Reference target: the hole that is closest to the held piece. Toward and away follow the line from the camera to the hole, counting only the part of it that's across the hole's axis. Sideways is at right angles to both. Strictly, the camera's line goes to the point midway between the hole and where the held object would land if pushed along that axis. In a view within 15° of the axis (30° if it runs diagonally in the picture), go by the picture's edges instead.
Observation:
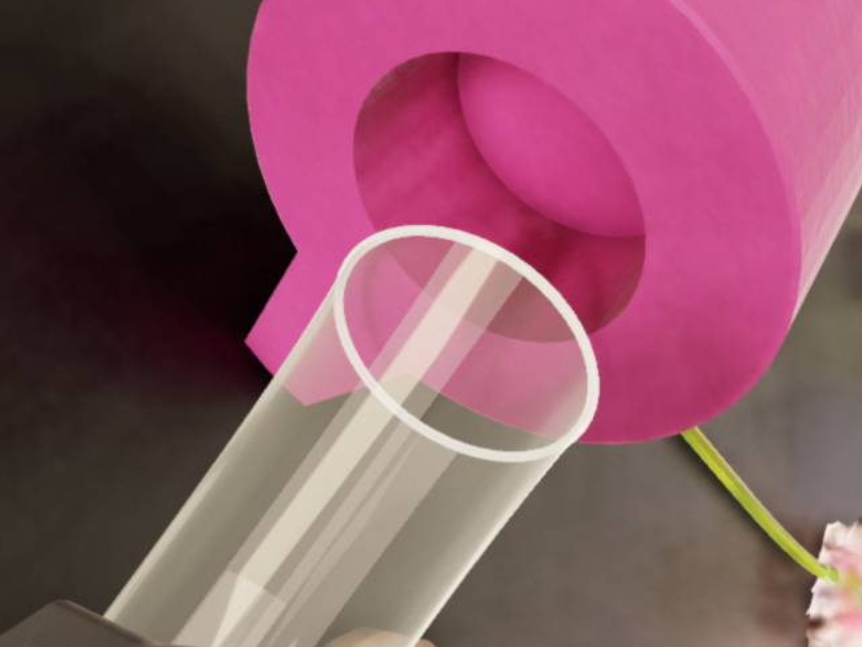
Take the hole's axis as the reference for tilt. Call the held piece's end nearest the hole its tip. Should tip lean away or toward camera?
toward
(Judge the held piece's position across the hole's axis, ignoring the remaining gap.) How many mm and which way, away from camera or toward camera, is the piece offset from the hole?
20.6 mm away from the camera.
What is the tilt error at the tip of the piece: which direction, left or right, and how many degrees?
Left, 3°
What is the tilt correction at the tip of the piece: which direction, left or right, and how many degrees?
Right, 3°
